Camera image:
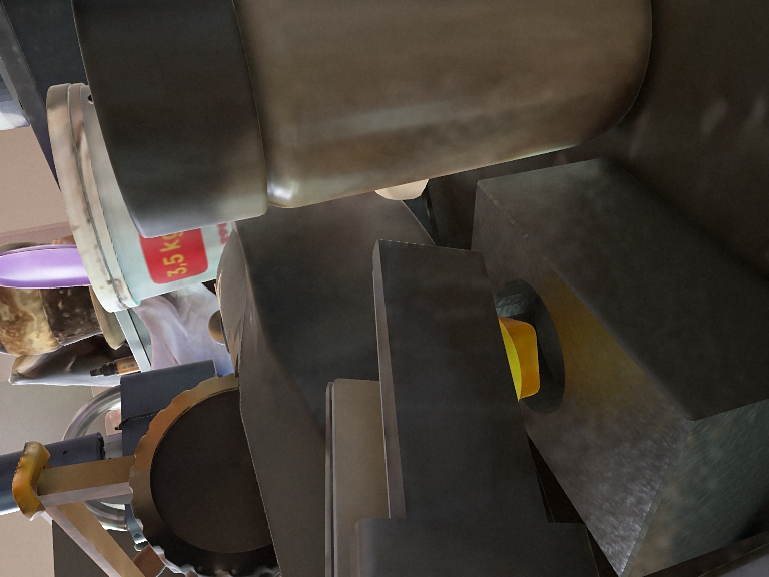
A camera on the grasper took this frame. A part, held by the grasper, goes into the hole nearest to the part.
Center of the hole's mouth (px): [526, 346]
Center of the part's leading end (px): [515, 352]
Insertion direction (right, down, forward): [0.95, -0.21, 0.24]
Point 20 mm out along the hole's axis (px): [437, 368]
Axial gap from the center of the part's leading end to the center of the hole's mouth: 2 mm
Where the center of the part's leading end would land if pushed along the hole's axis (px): [526, 349]

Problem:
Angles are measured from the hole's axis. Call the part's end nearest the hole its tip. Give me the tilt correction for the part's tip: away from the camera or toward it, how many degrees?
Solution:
Toward the camera, 11°

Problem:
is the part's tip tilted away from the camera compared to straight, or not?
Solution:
yes

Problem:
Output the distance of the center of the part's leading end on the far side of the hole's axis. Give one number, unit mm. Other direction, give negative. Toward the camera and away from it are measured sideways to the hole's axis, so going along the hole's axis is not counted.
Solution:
0

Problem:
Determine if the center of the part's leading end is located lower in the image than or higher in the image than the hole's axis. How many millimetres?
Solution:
1 mm lower

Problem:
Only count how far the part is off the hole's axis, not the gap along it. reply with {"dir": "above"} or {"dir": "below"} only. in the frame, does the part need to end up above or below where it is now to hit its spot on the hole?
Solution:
{"dir": "above"}
